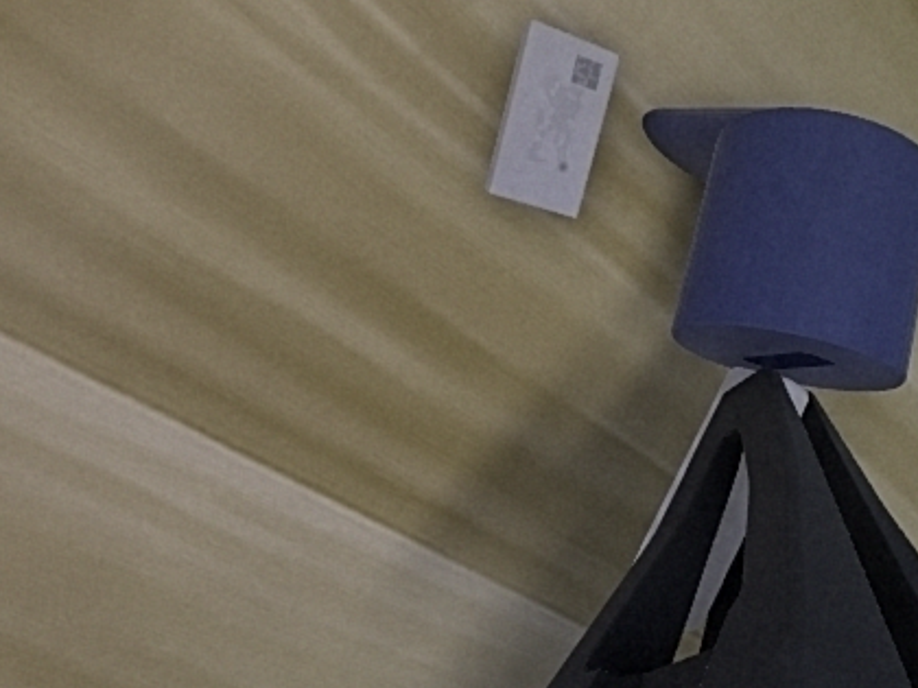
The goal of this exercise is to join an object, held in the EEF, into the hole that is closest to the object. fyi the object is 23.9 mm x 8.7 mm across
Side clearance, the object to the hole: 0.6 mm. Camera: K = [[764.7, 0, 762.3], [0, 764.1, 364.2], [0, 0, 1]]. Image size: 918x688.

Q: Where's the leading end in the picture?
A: (770,377)
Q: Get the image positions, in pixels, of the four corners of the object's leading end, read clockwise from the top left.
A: (729,362), (786,375), (815,392), (757,378)
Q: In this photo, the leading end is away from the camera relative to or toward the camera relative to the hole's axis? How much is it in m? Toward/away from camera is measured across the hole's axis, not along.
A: Unclear from this view: somewhere between 0.0100 m toward and 0.0000 m. A closer look or another angle would help.
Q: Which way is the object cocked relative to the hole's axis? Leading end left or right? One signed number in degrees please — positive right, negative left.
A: 14
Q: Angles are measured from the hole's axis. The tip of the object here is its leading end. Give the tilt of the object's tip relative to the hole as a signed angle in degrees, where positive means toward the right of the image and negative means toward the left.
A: +14°
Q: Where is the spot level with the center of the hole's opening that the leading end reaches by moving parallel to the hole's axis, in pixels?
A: (775,355)
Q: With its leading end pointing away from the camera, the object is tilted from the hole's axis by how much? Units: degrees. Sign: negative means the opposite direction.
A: -2
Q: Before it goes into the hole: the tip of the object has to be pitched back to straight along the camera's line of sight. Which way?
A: Away from the lens
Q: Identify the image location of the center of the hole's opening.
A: (786,361)
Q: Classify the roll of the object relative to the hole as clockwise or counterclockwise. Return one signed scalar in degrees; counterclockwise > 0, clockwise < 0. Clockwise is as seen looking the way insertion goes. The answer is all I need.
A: -1
